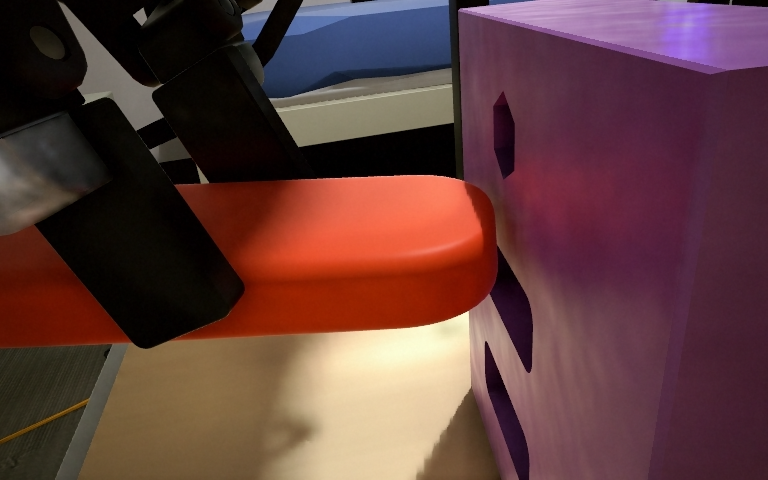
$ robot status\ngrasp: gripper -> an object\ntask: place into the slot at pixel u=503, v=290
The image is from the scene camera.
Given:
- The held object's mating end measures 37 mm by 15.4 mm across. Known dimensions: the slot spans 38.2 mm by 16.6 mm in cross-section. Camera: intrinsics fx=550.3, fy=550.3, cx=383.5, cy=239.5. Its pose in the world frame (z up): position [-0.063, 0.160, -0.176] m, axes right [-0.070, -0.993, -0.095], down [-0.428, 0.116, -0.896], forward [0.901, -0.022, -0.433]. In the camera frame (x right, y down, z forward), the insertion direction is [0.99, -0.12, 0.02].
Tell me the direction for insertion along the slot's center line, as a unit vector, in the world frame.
[0.00, -1.00, 0.00]
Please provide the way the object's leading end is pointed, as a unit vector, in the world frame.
[-0.21, -0.98, 0.03]
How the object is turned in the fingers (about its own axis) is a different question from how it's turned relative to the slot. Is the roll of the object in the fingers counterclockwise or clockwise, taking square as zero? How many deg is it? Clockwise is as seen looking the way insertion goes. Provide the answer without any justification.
3° clockwise
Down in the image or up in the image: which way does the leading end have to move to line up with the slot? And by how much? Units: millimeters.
10.2 mm down
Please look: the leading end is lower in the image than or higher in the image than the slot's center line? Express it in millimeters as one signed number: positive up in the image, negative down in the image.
10.2
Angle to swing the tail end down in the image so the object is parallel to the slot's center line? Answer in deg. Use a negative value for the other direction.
5
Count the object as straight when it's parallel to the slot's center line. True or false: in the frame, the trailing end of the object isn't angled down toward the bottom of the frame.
True
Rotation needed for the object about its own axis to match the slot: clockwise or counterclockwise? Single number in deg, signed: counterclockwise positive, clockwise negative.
4
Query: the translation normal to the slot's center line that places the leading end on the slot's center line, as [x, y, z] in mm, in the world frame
[3.7, 0.0, -13.8]
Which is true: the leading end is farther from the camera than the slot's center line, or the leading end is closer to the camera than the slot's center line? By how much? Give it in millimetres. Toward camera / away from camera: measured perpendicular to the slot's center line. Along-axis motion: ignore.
10.1 mm closer
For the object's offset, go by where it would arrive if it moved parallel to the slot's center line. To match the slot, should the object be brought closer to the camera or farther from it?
Farther
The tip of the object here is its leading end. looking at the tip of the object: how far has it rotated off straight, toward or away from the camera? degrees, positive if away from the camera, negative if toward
-12°
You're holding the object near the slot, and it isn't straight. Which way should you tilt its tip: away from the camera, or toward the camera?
away
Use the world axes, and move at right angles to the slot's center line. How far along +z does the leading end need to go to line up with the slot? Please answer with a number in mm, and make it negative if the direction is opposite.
-13.8
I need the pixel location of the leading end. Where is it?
(496, 239)
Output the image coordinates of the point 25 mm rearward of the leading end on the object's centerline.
(368, 245)
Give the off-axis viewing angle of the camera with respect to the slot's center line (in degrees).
77
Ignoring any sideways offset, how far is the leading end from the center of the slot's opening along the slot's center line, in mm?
2.3 mm
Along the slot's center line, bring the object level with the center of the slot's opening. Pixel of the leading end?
(508, 238)
